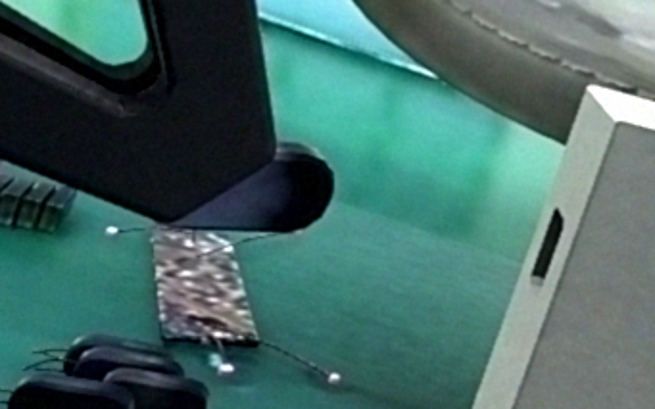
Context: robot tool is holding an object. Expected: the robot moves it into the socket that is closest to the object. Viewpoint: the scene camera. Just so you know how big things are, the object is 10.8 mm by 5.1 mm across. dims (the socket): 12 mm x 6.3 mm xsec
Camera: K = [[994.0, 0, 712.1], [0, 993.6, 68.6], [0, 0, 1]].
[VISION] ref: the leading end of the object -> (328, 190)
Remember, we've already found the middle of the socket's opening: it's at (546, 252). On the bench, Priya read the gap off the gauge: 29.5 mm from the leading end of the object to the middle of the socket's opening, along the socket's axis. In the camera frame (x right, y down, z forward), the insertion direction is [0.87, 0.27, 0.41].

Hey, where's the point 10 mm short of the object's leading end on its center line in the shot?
(246, 184)

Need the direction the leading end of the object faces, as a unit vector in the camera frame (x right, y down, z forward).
[0.75, 0.14, 0.64]

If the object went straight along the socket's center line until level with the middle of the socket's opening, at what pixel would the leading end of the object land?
(544, 235)

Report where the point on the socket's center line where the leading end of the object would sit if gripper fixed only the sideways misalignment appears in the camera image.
(325, 208)

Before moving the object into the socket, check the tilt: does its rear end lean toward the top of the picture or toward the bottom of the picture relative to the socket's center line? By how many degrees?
Down, 8.0°

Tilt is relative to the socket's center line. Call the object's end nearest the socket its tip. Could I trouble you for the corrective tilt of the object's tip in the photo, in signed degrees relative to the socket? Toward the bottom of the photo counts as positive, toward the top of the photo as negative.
+8.0°

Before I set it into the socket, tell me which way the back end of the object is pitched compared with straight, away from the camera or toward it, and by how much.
Toward the camera by 14.4°

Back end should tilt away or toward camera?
away

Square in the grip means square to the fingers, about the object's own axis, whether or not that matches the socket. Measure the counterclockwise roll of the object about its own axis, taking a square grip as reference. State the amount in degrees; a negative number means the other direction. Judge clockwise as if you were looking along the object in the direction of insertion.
0.6

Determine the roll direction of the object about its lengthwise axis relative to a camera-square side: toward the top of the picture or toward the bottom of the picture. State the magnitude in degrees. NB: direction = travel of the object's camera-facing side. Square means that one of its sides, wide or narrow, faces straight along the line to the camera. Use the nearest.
Down, 22.7°
